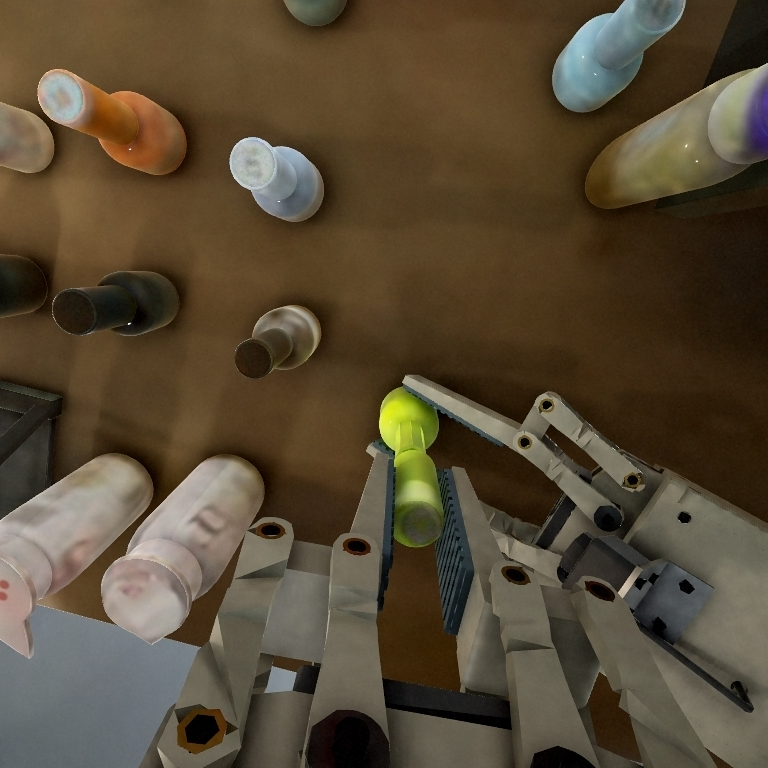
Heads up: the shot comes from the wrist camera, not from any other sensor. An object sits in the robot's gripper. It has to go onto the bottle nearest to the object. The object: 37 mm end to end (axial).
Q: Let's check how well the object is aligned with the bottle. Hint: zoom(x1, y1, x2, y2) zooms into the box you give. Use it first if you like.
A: zoom(350, 400, 500, 550)
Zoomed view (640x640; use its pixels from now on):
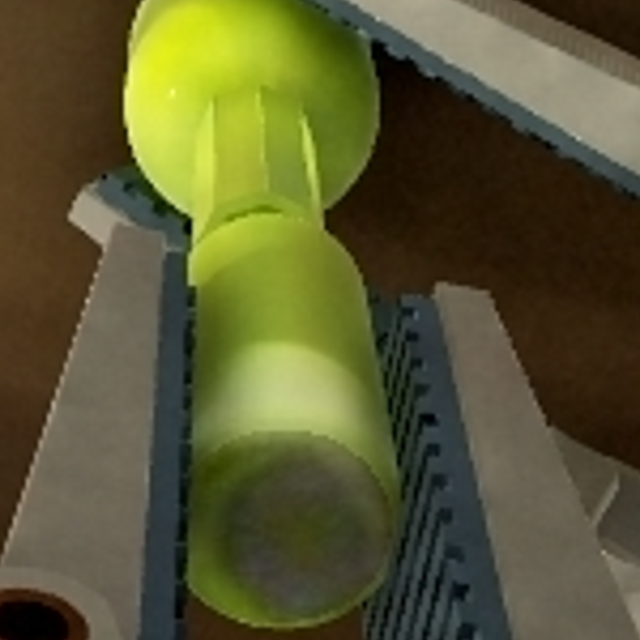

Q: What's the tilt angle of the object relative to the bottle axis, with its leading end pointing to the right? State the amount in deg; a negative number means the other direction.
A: 0

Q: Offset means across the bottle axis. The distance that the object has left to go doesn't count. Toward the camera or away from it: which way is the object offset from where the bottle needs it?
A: Toward

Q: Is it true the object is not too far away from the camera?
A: Yes
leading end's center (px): (269, 299)
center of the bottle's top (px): (260, 253)
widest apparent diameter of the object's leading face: 192 px
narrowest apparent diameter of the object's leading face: 174 px
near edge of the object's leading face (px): (264, 210)
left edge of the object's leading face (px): (173, 303)
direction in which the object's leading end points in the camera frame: [0.03, -0.26, 0.96]
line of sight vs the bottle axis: 23°
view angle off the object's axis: 25°
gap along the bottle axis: 17.2 mm
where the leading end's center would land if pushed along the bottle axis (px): (265, 223)
